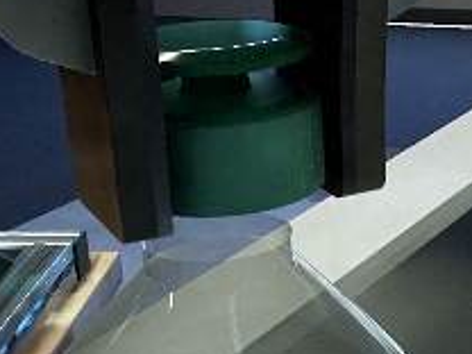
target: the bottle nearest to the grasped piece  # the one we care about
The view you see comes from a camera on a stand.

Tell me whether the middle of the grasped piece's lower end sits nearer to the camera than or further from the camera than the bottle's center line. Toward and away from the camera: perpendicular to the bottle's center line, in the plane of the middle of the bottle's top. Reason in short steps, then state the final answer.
Bottom at (224, 184), bottle at (219, 260)
Gap along the axis ≈ 13.7 mm
Pushed straight on, it lands at (231, 272)
Its miss has a component of 12.1 px nearer to the camera
Scale that way ≈ 2.3 px/mm
Offset = 12.1 / 2.3 = 5.3 mm
So: nearer
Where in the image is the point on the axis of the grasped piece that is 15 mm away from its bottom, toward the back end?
(215, 81)
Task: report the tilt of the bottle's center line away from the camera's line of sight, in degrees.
70
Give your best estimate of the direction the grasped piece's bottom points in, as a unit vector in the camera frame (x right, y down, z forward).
[0.05, 0.89, 0.45]
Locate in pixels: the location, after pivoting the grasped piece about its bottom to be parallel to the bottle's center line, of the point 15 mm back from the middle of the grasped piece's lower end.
(214, 81)
